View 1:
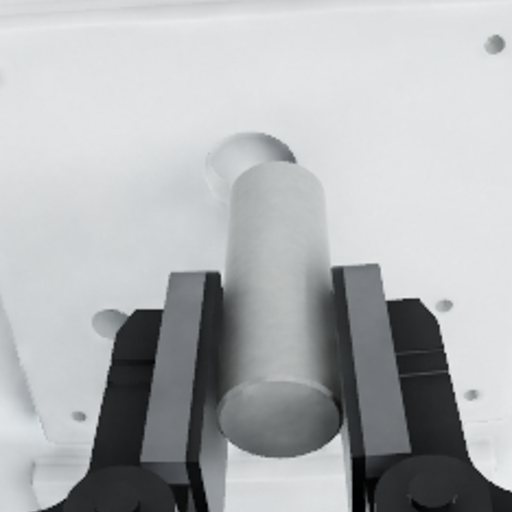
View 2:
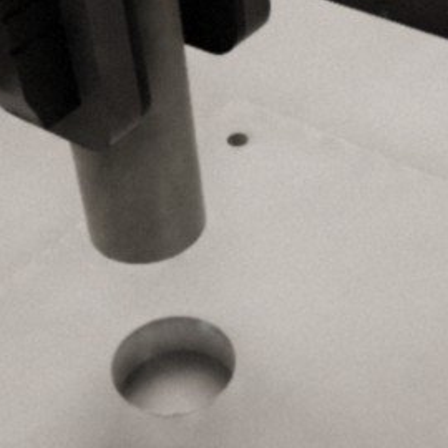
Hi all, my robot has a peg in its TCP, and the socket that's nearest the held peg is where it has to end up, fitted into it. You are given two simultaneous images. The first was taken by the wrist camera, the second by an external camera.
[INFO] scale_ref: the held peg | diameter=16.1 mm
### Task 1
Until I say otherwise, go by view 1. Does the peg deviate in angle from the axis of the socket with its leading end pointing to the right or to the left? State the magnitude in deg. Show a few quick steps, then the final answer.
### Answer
Leading end at (277, 199)
30 mm back along its center line: (278, 320)
If it were straight, that would be at (281, 322)
The difference has a component of 2.6 px to the left
At about 7.09 px/mm, that's 2.6 / 7.09 = 0.4 mm
Its rear end leans asin(0.4 / 30) = 1° that way, so its leading end points to the right
Answer: Right, 1°
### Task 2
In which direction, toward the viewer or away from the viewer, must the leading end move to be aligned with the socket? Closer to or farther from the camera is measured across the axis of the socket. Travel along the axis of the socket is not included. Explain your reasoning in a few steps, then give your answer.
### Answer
View 1: leading end at (277, 199), socket at (251, 171)
View 2: leading end at (148, 225), socket at (173, 362)
Let g be the gap along the axis, d the offset away from view 1's camera, and s the offset to the right in view 1
s ≈ 4.6 mm
In view 1 it looks 4.6 mm out along the axis: 0.56 g + 0.83 d - 0.02 s = 4.6
In view 2 it looks 18.4 mm out along the axis: 0.67 g - 0.57 d + 0.47 s = 18.4
Solving: g = 18.5 mm, d = -6.8 mm
Answer: Away
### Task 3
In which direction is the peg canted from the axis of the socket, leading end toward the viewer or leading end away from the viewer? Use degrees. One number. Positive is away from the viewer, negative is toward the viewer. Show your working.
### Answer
If it were straight, the peg would be seen about 36° from end-on
It's seen about 35° from end-on
Its rear end leans 36 - 35 = 1° toward the viewer, so its leading end points away from the viewer
Answer: 1
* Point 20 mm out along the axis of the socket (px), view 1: (250, 237)
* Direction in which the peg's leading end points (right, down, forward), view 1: [-0.05, -0.41, 0.91]
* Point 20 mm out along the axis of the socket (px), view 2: (158, 256)
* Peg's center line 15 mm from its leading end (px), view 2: (133, 138)
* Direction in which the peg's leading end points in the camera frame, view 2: [0.08, 0.83, 0.55]
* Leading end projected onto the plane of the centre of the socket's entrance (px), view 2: (161, 320)
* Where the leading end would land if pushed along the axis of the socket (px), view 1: (275, 140)
